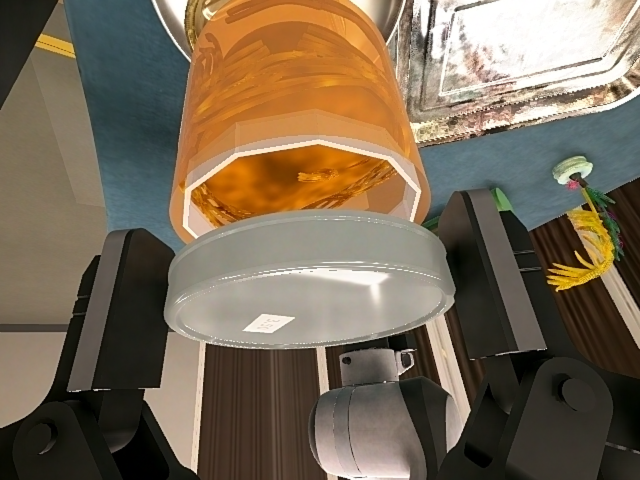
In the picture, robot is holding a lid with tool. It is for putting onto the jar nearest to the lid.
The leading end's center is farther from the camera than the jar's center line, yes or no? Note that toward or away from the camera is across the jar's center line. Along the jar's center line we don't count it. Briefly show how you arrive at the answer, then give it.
Leading end at [311, 282], jar at [304, 225]
Gap along the axis ≈ 18.7 mm
Pushed straight on, it lands at [306, 233]
Its miss has a component of 8.0 px farther from the camera
Scale that way ≈ 1.41 px/mm
Offset = 8.0 / 1.41 = 5.7 mm
Answer: Yes
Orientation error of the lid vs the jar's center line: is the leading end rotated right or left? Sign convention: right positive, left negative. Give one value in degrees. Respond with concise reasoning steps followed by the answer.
Leading end at [311, 282]
10 mm back along its center line: [313, 312]
If it were straight, that would be at [313, 313]
The difference has a component of 0.5 px left
At about 3.2 px/mm, that's 0.5 / 3.2 = 0.2 mm
Its back end leans asin(0.2 / 10) = 1° that way, so its leading end points right
Answer: 1
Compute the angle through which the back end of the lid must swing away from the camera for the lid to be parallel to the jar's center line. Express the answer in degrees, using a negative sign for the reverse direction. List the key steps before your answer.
Leading end at [311, 282]
10 mm back along its center line: [313, 312]
If it were straight, that would be at [313, 313]
The difference has a component of 0.3 px closer to the camera
At about 0.81 px/mm, that's 0.3 / 0.81 = 0.4 mm
Its back end leans asin(0.4 / 10) = 2° that way, so its leading end points farther from the camera
Answer: 2
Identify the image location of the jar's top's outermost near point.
[296, 141]
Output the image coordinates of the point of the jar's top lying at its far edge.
[308, 268]
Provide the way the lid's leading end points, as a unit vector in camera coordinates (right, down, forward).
[-0.08, -0.87, 0.49]
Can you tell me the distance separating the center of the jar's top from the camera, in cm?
10.7 cm
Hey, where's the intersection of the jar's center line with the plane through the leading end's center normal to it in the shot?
[308, 277]
